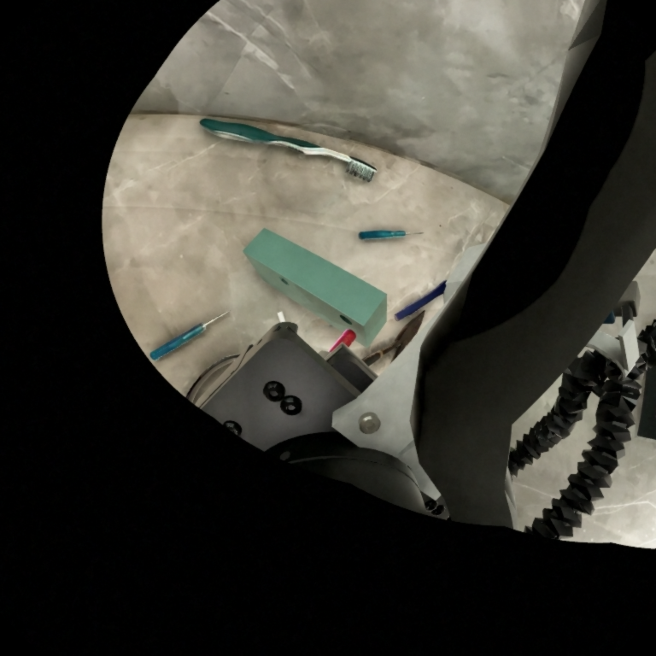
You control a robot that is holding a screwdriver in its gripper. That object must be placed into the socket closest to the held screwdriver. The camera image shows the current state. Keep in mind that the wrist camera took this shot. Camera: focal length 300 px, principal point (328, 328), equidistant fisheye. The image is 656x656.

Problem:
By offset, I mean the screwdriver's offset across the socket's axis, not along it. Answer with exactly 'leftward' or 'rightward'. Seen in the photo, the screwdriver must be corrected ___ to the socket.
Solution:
leftward

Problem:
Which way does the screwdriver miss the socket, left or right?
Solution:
right

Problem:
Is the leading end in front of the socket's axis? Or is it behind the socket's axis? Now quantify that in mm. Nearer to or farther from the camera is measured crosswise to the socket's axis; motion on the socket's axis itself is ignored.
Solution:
Can't tell exactly from this view: somewhere between 9.0 mm in front and 2.0 mm behind. I'd look again from closer, or from another side.

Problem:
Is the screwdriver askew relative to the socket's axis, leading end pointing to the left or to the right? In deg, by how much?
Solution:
Right, 2°

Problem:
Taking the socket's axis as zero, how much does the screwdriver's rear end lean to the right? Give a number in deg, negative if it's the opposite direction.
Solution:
-2
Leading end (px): (353, 331)
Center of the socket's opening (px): (345, 319)
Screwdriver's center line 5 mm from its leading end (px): (348, 337)
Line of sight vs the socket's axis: 76°
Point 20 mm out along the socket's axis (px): (326, 344)
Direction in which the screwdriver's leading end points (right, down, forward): [0.63, -0.76, 0.12]
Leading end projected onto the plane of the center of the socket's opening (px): (356, 326)
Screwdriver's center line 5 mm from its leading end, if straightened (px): (348, 337)
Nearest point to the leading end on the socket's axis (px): (342, 324)
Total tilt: 5°
